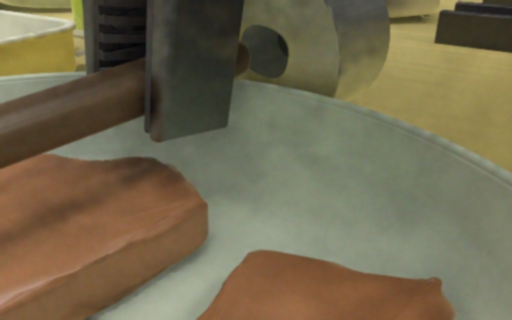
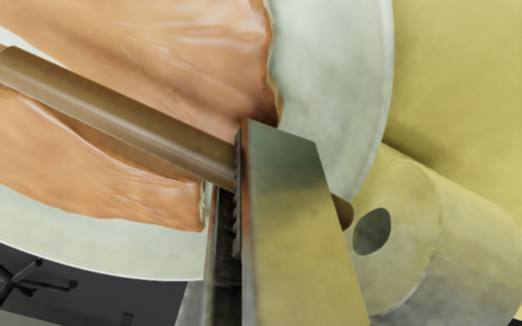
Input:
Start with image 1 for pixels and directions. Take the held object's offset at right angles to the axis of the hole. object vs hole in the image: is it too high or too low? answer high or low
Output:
high
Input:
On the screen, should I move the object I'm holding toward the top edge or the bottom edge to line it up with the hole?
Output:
bottom
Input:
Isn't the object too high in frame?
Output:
Yes
